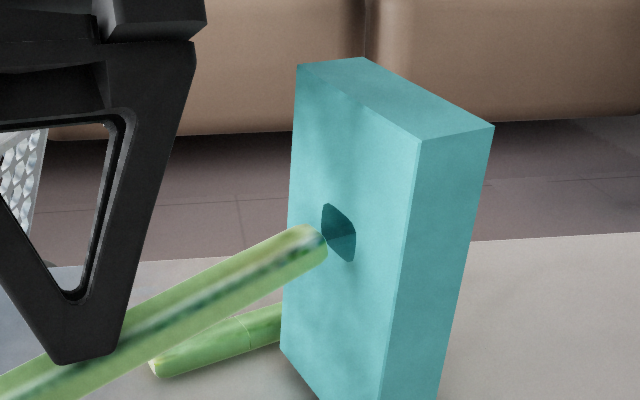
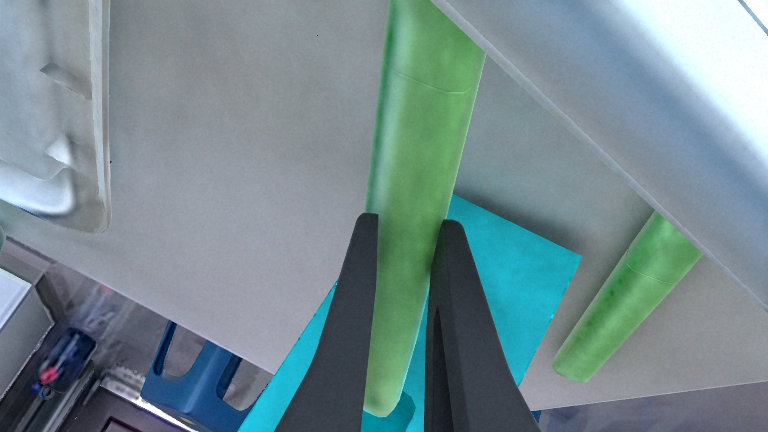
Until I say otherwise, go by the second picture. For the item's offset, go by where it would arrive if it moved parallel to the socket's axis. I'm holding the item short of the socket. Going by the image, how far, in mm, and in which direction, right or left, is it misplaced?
1.5 mm, left
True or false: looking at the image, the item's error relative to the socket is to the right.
False
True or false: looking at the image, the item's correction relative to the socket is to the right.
True
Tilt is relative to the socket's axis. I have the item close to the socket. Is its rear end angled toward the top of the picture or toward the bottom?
Top
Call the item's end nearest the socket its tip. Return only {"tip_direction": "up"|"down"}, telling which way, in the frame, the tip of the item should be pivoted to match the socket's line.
{"tip_direction": "up"}
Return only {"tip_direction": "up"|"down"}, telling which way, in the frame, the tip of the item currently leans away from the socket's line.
{"tip_direction": "down"}
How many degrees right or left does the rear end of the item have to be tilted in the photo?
6° left.
